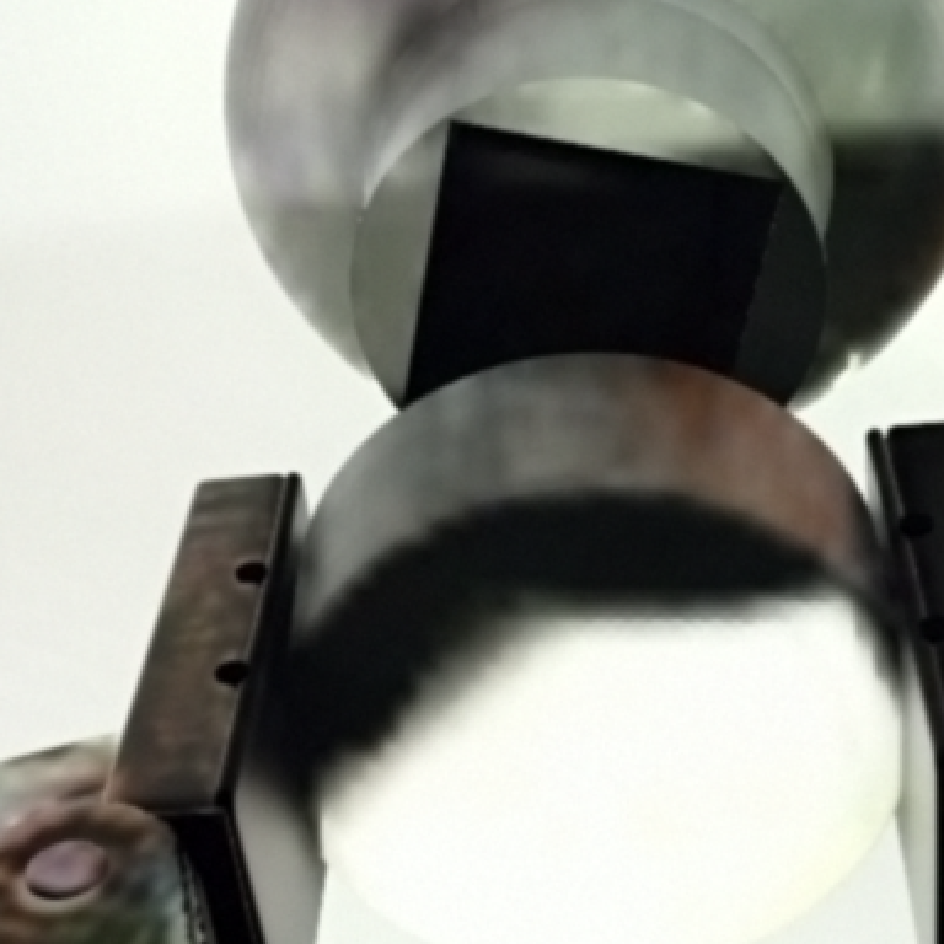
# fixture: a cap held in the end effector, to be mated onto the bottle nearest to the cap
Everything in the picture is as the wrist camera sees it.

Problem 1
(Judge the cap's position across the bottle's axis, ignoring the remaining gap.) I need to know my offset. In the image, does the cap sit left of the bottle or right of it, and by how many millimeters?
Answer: Right of it, 2 mm

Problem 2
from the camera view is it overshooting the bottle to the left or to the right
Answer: to the right

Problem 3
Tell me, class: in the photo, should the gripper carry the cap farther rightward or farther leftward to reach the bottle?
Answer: It should carry it farther leftward.

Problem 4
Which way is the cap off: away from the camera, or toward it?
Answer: away

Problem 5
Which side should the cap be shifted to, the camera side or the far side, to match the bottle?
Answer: The camera side, 19 mm.

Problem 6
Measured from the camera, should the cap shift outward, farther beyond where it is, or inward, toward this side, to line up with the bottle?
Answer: Inward

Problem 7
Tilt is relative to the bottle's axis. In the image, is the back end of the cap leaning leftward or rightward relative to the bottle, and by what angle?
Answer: Rightward, 4°
